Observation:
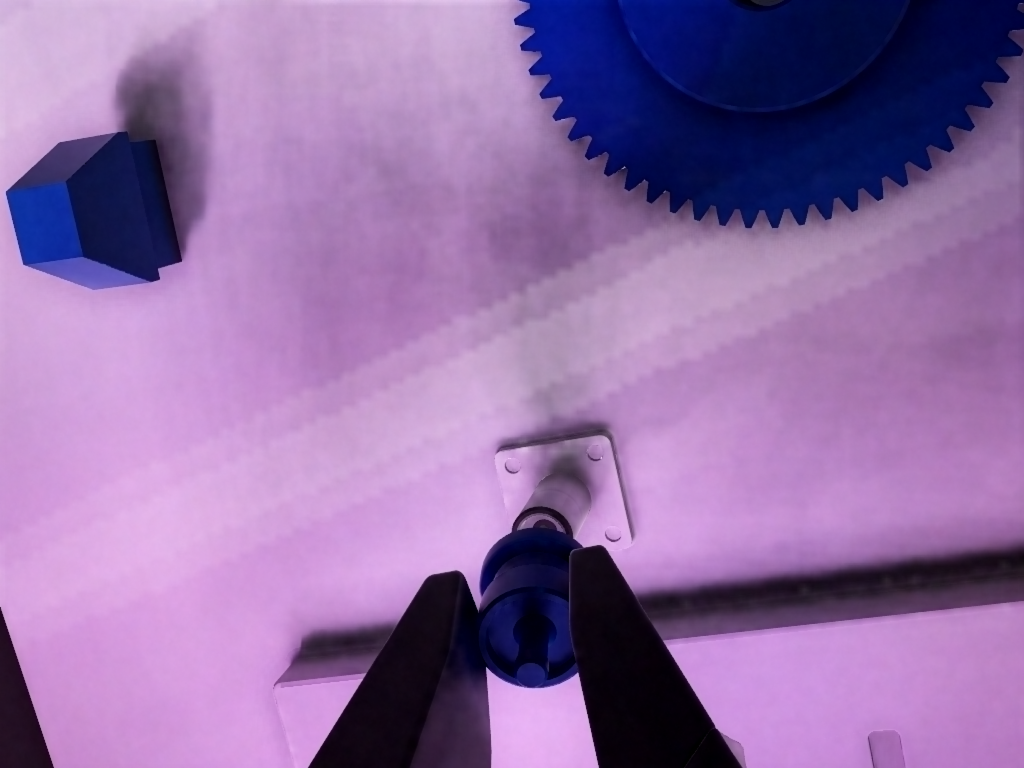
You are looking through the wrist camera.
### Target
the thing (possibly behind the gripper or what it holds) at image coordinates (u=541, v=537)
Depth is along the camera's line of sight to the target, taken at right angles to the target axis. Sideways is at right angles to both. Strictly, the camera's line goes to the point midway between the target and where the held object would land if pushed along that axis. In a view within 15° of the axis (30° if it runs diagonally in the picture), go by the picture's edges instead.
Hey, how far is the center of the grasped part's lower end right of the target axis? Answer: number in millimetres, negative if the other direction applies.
+2.0
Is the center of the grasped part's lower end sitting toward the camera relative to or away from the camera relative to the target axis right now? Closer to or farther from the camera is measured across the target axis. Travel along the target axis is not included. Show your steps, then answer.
Leading end at [538, 576], target at [541, 537]
Gap along the axis ≈ 8.1 mm
Pushed straight on, it lands at [551, 552]
Its miss has a component of 7.8 px away from the camera
Scale that way ≈ 6.86 px/mm
Offset = 7.8 / 6.86 = 1.1 mm
Final answer: Away
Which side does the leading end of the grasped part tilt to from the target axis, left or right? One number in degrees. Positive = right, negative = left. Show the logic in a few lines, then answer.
Leading end at [538, 576]
20 mm back along its center line: [532, 664]
If it were straight, that would be at [501, 647]
The difference has a component of 35.3 px right
At about 9.05 px/mm, that's 35.3 / 9.05 = 3.9 mm
Its rear end leans asin(3.9 / 20) = 11° that way, so its leading end points left
Final answer: -11
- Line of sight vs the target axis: 25 deg
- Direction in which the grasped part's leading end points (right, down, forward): [0.06, -0.34, 0.94]
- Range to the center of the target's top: 16.1 cm
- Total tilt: 11 deg
